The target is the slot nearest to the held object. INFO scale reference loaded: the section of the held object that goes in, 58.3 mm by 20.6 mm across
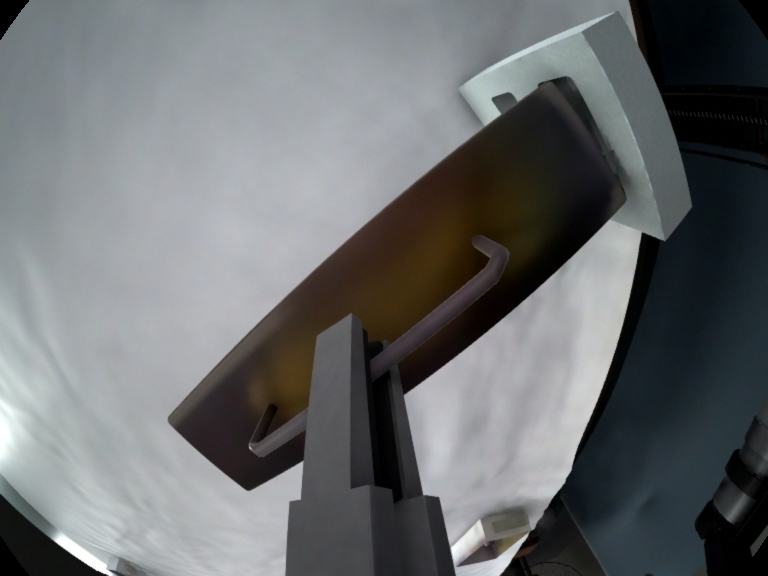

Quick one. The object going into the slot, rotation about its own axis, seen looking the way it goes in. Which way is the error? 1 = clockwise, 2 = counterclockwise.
2
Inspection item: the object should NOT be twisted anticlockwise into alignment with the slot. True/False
True
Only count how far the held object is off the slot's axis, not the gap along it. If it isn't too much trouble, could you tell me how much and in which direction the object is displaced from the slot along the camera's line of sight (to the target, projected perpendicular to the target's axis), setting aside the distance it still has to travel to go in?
7.4 mm toward the camera
